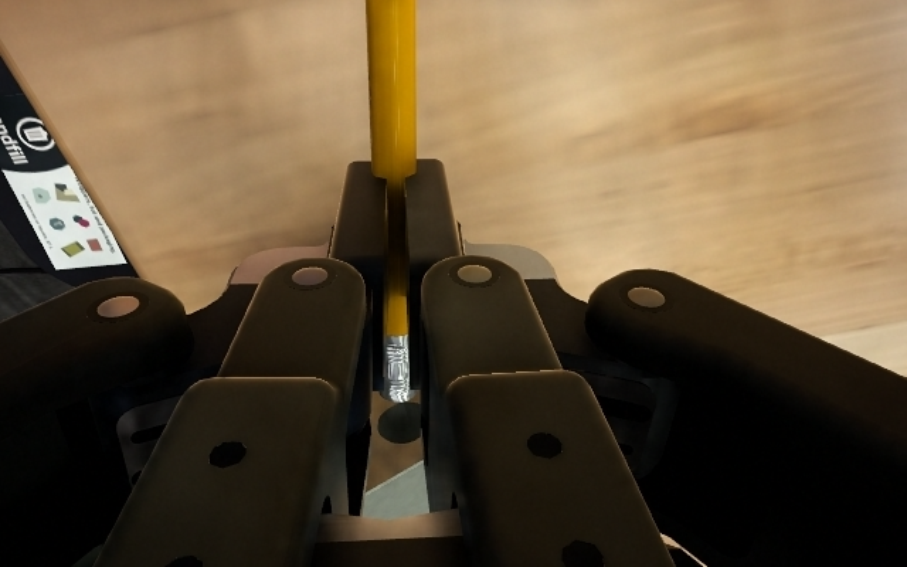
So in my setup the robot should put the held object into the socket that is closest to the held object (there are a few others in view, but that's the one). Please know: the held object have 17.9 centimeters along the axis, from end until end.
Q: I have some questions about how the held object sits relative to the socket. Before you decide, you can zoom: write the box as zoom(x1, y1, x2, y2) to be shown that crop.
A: zoom(290, 290, 510, 510)
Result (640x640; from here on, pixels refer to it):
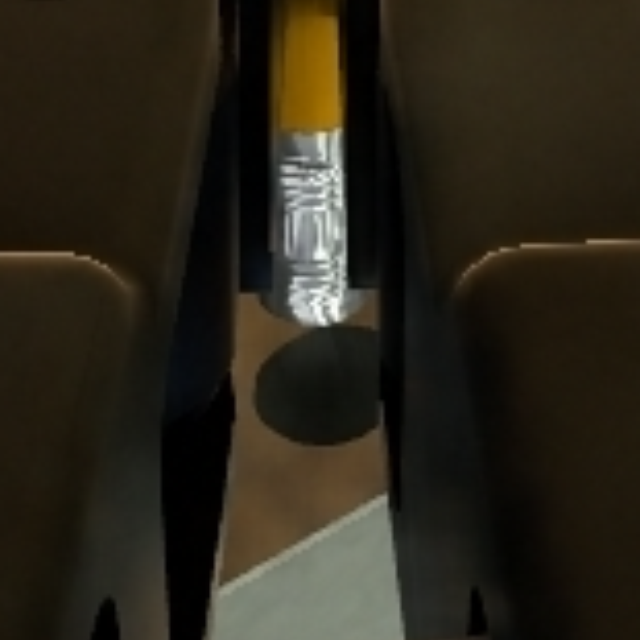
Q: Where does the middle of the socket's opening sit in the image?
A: [330, 382]
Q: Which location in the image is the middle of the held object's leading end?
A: [312, 293]
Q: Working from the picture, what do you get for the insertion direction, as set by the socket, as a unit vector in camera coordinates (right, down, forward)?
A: [0.13, 0.78, 0.61]
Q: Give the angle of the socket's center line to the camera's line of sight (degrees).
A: 41
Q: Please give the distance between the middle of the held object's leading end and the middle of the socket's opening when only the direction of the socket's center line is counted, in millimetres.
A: 4.8
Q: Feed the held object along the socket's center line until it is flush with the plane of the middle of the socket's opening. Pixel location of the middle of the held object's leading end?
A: [325, 340]
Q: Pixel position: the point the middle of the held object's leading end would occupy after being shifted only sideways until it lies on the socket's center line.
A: [318, 335]
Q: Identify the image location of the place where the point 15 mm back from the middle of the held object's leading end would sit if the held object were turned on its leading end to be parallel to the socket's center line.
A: [269, 132]
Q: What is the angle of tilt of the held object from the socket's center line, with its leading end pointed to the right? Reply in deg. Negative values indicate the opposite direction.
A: -11
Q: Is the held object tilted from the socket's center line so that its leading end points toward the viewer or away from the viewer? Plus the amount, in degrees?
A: 6° toward
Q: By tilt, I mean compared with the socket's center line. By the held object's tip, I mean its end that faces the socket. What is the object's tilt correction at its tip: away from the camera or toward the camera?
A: The tip needs 6° away from the camera.
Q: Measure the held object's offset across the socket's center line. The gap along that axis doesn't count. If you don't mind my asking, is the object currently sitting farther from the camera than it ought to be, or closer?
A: farther
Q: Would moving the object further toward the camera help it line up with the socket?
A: Yes
